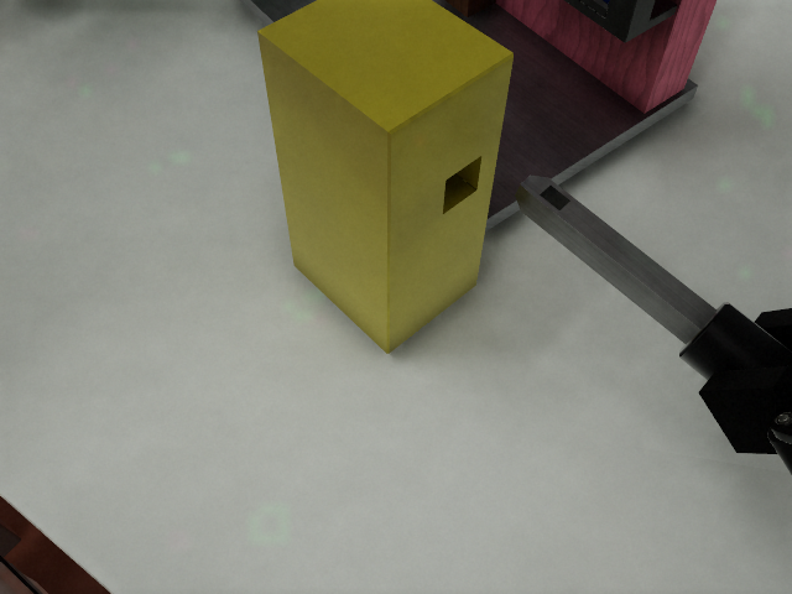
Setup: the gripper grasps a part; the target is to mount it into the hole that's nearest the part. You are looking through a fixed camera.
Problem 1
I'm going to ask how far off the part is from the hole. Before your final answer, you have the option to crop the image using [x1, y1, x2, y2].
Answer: [370, 50, 590, 270]
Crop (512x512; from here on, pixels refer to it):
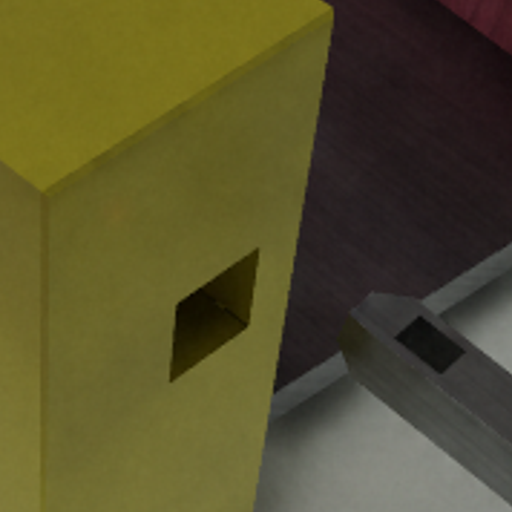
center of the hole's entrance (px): [214, 315]
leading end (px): [354, 315]
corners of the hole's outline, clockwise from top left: [176, 304], [260, 245], [248, 326], [168, 384]
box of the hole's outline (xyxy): [168, 245, 260, 384]
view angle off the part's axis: 77°
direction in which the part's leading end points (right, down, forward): [-0.72, -0.64, 0.25]
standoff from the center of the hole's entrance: 0.0129 m
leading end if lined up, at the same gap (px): [296, 379]
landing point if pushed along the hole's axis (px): [271, 254]
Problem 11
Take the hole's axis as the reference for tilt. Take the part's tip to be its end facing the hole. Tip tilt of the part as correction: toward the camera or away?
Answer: As correction, the tip should be tilted 10° away from the camera.
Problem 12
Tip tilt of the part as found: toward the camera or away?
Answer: As found, the tip is tilted 10° toward the camera.
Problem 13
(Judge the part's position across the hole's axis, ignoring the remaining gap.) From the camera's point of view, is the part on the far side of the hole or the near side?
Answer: The far side
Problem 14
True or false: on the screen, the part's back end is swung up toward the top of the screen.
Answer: False
